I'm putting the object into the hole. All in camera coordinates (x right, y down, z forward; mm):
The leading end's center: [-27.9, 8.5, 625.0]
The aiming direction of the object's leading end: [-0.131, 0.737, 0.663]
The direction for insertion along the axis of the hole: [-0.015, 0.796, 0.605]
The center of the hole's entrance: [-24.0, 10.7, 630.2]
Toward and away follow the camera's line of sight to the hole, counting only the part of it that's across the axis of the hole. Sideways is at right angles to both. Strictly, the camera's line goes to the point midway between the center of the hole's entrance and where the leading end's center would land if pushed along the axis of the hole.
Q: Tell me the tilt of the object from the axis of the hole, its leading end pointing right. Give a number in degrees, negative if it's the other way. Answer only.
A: -6
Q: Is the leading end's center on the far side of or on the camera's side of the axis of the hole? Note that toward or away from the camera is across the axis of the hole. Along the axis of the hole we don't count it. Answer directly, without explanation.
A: Camera's side
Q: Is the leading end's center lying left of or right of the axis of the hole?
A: Left
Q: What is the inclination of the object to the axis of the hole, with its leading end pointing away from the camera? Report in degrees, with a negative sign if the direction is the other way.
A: 5
